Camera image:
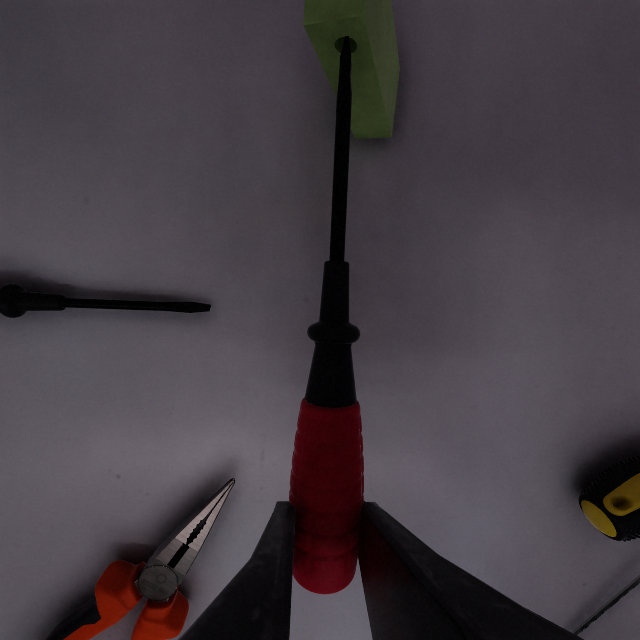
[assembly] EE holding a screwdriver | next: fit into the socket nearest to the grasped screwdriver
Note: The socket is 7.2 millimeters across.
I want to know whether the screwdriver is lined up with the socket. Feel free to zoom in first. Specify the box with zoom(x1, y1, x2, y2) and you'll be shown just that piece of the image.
zoom(270, 0, 430, 160)
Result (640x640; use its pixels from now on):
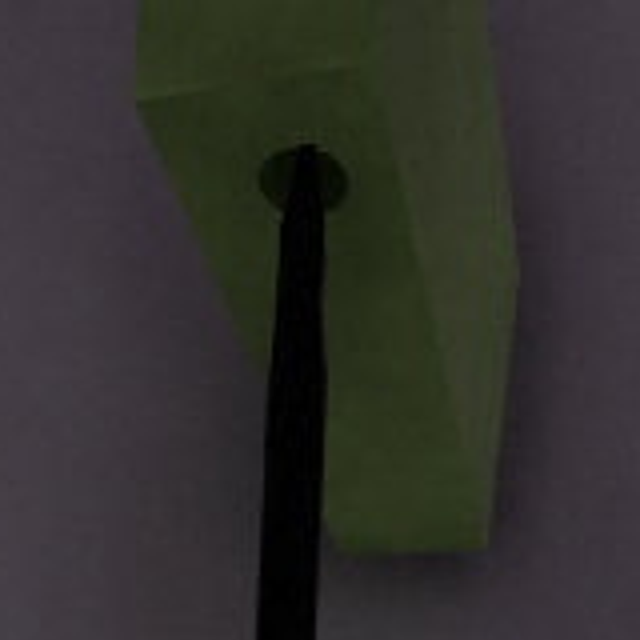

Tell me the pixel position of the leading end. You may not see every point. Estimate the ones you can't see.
[307, 149]

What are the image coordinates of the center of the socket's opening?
[303, 183]

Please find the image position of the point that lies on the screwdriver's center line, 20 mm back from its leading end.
[295, 429]

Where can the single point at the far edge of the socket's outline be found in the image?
[299, 216]

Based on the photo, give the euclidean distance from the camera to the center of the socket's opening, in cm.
13.5 cm

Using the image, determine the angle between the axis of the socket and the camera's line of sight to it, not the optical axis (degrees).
54.7

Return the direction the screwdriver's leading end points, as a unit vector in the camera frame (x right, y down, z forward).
[0.04, -1.00, -0.05]

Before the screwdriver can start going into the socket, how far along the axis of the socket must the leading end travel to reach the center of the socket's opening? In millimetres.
2.5 mm

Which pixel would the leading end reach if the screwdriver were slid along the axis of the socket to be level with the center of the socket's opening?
[311, 113]

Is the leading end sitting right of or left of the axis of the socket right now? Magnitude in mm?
0.1 mm right

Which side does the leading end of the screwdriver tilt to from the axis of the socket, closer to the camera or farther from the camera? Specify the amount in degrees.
1.8° farther

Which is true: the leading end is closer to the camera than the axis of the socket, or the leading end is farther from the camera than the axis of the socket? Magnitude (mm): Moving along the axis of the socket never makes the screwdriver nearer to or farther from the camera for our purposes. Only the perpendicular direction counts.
6.8 mm closer

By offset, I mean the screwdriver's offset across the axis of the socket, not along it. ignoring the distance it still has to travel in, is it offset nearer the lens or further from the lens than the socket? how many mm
nearer the lens, 6.8 mm

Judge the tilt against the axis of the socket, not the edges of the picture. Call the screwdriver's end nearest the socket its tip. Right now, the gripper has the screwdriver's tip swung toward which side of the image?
Left
